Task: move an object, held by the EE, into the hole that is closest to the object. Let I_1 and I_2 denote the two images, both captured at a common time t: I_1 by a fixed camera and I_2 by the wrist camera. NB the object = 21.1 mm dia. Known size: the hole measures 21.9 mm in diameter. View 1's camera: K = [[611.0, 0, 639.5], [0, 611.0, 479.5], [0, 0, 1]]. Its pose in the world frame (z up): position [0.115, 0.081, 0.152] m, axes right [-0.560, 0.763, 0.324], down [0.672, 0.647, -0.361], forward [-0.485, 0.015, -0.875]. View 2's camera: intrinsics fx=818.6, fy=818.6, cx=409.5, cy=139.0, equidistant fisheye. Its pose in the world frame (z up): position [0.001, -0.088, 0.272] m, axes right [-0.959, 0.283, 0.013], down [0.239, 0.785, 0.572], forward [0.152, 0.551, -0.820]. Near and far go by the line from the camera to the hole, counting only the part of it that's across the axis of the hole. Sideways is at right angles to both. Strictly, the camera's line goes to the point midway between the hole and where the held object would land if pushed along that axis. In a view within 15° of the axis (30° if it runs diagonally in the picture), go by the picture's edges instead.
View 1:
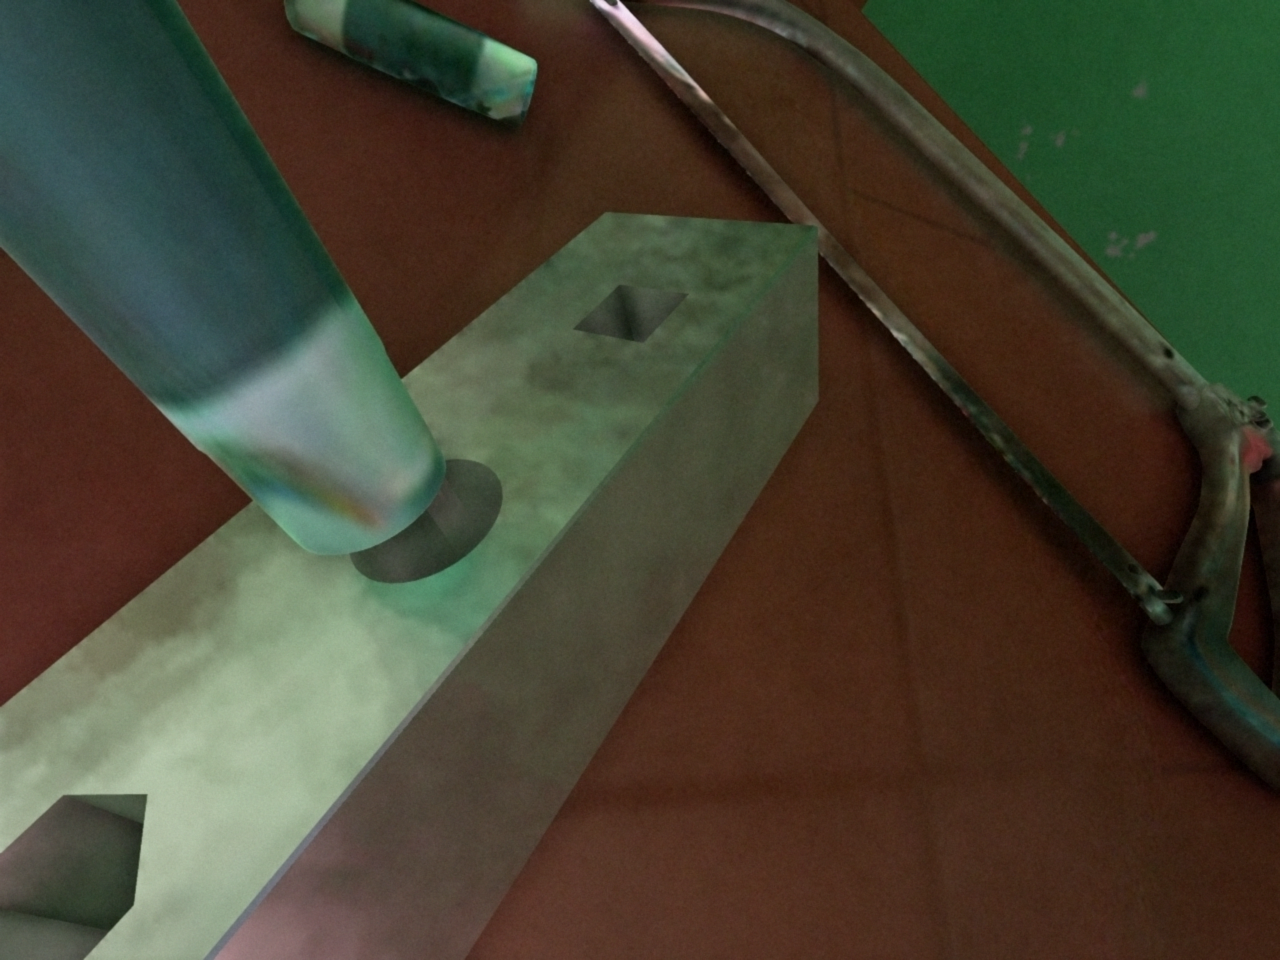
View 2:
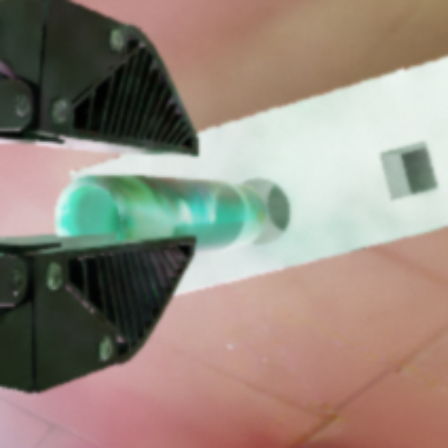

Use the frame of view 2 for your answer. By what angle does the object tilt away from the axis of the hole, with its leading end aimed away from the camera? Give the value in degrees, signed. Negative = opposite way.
1
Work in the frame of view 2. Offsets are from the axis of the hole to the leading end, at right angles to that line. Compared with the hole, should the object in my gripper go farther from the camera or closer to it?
It should go closer to the camera.
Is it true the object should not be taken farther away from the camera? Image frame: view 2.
Yes
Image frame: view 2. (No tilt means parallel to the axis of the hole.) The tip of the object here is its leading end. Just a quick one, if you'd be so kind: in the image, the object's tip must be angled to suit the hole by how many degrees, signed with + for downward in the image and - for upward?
-3°
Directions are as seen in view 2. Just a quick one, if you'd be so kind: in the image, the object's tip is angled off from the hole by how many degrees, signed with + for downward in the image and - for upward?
+3°
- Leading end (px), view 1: (374, 496)
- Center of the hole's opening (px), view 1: (426, 515)
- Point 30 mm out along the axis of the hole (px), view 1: (293, 329)
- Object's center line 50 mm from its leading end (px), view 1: (1, 10)
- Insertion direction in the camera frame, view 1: [0.21, 0.68, 0.70]
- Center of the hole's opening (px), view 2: (258, 211)
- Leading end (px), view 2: (239, 214)
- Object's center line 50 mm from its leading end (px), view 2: (172, 217)
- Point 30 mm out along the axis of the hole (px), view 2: (224, 217)
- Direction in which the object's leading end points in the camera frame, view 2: [0.16, 0.07, 0.99]
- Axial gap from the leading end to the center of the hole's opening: 7.8 mm
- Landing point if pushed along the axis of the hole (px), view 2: (248, 213)
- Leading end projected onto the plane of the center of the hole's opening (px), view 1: (404, 535)
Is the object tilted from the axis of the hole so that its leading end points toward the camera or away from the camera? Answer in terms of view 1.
Toward
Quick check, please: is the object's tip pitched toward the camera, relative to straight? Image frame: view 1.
Yes
